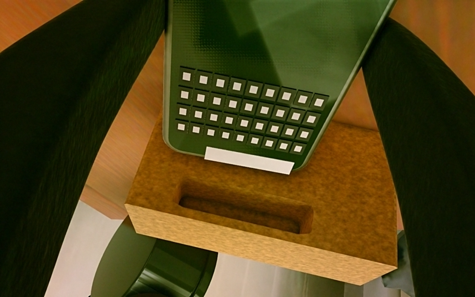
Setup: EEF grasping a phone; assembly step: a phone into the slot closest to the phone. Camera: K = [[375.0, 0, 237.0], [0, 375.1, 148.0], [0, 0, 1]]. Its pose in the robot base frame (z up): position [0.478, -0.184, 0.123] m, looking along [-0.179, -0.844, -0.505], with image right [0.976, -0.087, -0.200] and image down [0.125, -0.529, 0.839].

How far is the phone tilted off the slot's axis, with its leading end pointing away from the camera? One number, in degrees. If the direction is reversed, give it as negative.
-14
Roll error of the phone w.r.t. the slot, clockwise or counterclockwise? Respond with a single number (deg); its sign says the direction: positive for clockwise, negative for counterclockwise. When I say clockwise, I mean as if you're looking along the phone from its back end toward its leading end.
-5
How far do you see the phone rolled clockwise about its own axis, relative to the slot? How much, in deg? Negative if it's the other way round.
-5
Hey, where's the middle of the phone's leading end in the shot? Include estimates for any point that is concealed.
[235, 155]
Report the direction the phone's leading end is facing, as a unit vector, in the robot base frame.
[-0.20, -0.95, 0.23]
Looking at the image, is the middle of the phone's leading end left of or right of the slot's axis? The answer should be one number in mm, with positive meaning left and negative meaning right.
8.3
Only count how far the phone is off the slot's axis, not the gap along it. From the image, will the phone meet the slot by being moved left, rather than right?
No
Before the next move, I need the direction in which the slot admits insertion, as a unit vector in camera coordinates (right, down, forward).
[-0.10, 0.49, 0.86]
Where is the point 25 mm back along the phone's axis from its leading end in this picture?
[246, 107]
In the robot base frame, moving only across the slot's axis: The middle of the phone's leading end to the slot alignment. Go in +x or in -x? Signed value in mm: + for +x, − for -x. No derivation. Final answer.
7.7
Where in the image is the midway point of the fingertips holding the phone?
[268, 20]
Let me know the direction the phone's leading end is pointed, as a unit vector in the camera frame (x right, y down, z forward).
[-0.16, 0.67, 0.72]
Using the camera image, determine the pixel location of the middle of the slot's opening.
[244, 204]
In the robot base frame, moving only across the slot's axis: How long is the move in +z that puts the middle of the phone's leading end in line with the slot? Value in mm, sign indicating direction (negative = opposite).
12.6
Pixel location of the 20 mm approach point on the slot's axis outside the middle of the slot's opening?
[250, 184]
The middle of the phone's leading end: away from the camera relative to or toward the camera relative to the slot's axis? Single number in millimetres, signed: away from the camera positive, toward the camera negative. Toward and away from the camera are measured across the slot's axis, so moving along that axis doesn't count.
12.4
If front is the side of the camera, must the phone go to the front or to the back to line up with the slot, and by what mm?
To the front, 12.4 mm.
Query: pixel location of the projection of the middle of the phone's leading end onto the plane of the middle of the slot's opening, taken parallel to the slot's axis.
[231, 173]
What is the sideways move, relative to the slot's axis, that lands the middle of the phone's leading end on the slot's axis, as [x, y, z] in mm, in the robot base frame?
[7.7, -1.5, 12.6]
